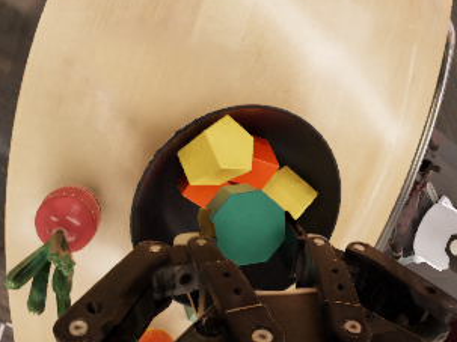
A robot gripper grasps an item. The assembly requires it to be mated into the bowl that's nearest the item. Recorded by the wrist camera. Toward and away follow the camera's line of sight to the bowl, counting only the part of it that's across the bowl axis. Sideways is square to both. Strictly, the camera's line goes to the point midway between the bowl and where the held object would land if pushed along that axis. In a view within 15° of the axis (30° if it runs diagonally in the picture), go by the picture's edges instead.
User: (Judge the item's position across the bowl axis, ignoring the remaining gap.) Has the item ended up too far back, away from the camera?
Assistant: No
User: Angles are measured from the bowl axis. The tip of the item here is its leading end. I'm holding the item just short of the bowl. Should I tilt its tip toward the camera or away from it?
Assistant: Toward the camera.
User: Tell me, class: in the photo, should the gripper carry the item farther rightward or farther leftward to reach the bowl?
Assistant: It should carry it farther rightward.
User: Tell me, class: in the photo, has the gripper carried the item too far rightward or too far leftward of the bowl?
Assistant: It has carried it too far leftward.
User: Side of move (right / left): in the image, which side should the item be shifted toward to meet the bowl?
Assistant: Right
